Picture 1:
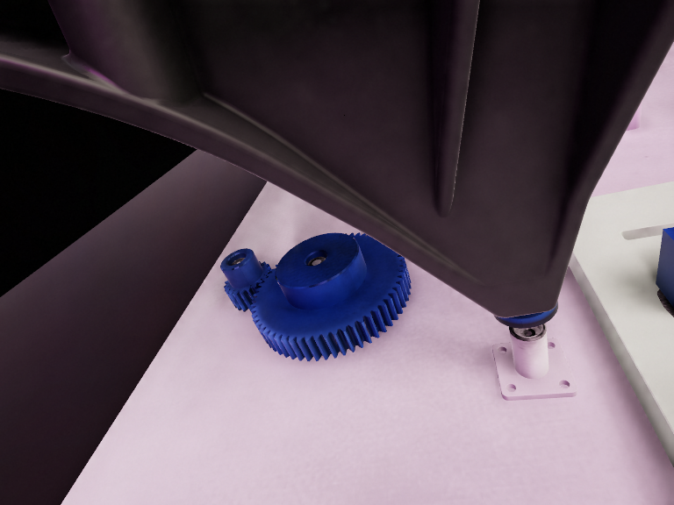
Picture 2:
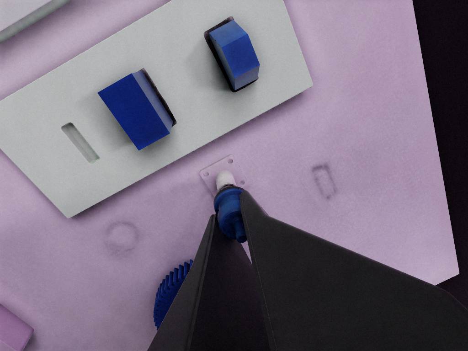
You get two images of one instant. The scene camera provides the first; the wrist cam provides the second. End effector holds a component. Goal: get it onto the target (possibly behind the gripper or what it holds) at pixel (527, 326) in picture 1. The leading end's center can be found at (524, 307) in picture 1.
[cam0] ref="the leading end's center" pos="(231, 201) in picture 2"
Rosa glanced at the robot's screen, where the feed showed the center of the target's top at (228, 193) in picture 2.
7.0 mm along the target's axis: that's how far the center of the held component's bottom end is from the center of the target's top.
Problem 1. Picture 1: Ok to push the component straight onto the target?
Not yet. Tilt the component's rear end 5 degrees right, pivoting on its leading end. Then guide it straight on.
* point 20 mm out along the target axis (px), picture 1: (520, 263)
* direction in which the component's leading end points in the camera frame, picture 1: [0.40, 0.78, 0.48]
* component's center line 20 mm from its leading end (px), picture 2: (241, 235)
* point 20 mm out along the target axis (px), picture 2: (235, 219)
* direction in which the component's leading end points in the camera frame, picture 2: [-0.16, -0.47, 0.87]
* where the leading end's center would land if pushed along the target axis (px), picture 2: (229, 193)
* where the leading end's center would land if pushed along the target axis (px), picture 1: (526, 327)
